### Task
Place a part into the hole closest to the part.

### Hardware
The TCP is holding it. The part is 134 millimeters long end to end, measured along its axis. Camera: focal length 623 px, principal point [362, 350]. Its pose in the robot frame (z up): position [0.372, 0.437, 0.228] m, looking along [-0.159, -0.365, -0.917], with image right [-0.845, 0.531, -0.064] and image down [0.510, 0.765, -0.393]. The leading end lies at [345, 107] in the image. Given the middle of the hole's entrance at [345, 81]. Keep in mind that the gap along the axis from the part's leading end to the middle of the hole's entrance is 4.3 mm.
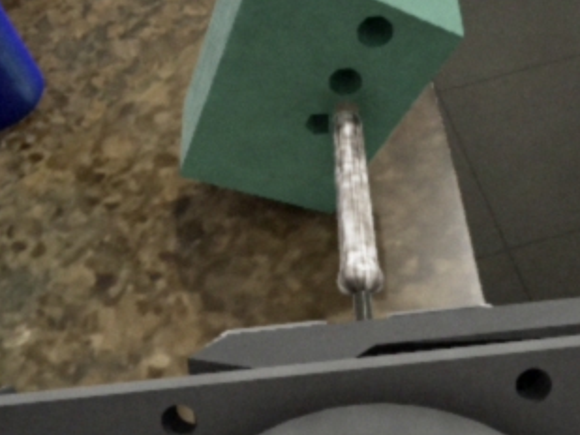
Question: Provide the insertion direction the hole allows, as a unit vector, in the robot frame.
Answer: [-0.48, -0.88, 0.00]

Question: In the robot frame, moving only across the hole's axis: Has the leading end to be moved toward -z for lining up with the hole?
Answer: No

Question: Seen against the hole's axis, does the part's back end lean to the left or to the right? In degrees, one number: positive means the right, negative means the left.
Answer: 1

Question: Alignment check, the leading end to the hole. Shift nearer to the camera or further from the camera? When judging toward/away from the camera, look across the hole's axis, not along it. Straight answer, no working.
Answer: Nearer

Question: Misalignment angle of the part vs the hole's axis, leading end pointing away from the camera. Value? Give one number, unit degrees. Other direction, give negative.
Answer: 0
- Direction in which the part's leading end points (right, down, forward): [-0.08, -0.91, 0.40]
